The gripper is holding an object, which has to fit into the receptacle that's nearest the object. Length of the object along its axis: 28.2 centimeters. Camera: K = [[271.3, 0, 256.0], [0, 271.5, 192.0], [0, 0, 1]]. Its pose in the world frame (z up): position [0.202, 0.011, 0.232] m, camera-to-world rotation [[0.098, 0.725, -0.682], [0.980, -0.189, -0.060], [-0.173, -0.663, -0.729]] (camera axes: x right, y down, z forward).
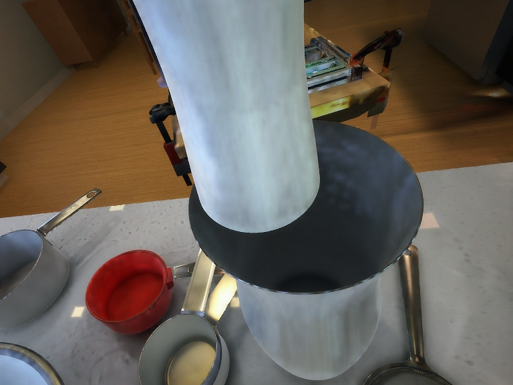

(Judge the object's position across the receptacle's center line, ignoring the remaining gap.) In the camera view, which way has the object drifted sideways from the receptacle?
To the left
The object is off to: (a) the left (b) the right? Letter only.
a
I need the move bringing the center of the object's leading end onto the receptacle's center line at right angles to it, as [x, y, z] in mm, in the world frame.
[1.1, 12.9, 0.0]
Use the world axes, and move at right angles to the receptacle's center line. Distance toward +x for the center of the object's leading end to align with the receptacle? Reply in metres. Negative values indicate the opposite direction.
0.0011
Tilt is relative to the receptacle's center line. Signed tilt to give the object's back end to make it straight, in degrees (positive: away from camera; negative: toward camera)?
+6°
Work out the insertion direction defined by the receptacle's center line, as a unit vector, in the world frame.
[0.00, 0.00, -1.00]
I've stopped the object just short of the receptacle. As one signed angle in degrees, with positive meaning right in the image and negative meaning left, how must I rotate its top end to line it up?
-2°
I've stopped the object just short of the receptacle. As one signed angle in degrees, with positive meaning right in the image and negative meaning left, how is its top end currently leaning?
2°
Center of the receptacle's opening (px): (295, 184)
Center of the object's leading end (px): (258, 182)
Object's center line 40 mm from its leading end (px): (236, 77)
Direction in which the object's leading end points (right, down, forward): [0.13, 0.59, 0.79]
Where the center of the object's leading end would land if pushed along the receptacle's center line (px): (260, 189)
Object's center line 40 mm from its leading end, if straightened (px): (231, 70)
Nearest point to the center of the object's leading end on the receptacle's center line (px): (294, 177)
